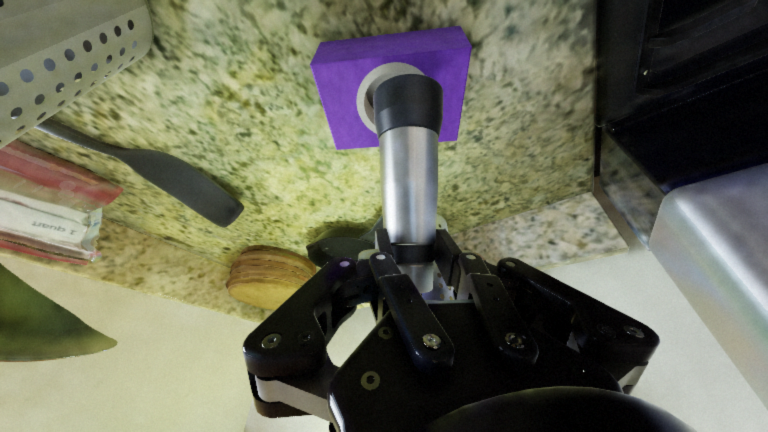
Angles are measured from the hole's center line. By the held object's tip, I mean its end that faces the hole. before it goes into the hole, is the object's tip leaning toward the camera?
yes
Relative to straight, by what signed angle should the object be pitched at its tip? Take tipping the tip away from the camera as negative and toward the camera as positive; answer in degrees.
-32°
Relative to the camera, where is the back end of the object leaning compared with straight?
Away from the camera
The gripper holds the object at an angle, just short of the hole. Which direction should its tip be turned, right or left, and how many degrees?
Left, 2 degrees
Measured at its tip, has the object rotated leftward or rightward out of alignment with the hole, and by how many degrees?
Rightward, 2°
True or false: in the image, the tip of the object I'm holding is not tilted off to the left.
True
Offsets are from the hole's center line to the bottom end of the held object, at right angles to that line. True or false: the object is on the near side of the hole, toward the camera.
True
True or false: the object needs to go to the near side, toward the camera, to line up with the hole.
False
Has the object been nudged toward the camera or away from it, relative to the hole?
Toward it
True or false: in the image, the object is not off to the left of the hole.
True
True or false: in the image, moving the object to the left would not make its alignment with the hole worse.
True
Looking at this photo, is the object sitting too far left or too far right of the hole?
It's sitting too far right.
